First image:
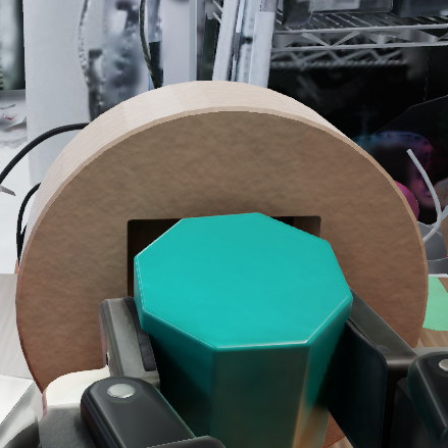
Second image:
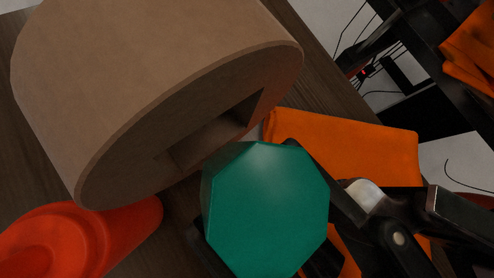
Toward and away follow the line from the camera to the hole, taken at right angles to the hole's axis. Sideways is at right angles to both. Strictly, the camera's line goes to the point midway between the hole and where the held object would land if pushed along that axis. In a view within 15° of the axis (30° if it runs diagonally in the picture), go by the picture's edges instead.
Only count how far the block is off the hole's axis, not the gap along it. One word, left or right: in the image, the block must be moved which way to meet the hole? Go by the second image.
right
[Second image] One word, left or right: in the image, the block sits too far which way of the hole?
left
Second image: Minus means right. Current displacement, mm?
1.6 mm
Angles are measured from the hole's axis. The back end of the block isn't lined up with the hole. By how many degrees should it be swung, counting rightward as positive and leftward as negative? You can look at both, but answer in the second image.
-1.7°
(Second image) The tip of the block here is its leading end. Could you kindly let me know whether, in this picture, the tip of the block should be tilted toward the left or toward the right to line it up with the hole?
The tip should be tilted toward the right.
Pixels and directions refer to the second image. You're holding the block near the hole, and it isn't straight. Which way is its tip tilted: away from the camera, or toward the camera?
toward
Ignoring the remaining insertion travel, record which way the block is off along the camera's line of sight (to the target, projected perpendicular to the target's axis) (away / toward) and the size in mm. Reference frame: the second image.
Toward, 9.2 mm
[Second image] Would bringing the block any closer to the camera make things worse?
Yes
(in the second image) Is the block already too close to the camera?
Yes
